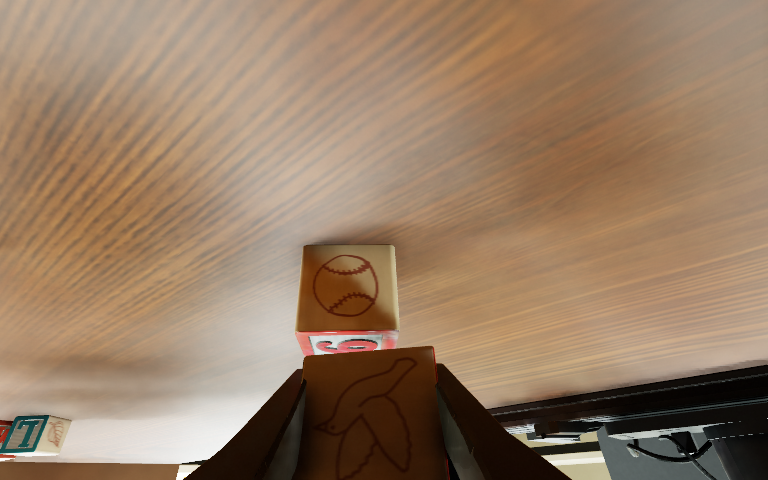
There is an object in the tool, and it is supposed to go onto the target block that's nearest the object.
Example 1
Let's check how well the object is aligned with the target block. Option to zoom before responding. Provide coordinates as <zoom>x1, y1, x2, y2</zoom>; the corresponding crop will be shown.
<zoom>190, 170, 500, 480</zoom>
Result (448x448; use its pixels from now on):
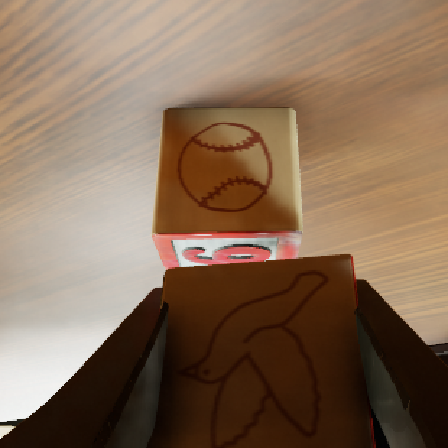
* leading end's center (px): (269, 291)
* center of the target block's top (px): (229, 257)
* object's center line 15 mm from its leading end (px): (270, 382)
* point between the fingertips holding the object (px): (261, 309)
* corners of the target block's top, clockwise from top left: (148, 234), (305, 231), (294, 274), (167, 278)
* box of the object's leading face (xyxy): [163, 249, 356, 324]
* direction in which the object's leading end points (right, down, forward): [-0.03, -0.76, 0.65]
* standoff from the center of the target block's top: 11 mm
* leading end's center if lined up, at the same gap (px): (228, 312)
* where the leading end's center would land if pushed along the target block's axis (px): (268, 230)
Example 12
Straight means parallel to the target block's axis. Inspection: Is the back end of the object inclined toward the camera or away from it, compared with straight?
The back end is inclined 7° toward the camera.
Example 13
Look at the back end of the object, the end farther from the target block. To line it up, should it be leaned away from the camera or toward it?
Away
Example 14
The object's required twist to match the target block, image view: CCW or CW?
CW
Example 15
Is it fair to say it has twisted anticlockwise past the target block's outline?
Yes
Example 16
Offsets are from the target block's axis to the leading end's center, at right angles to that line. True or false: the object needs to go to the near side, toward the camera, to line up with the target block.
False
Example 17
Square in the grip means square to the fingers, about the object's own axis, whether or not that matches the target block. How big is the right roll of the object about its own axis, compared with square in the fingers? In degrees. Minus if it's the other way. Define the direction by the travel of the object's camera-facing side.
-8
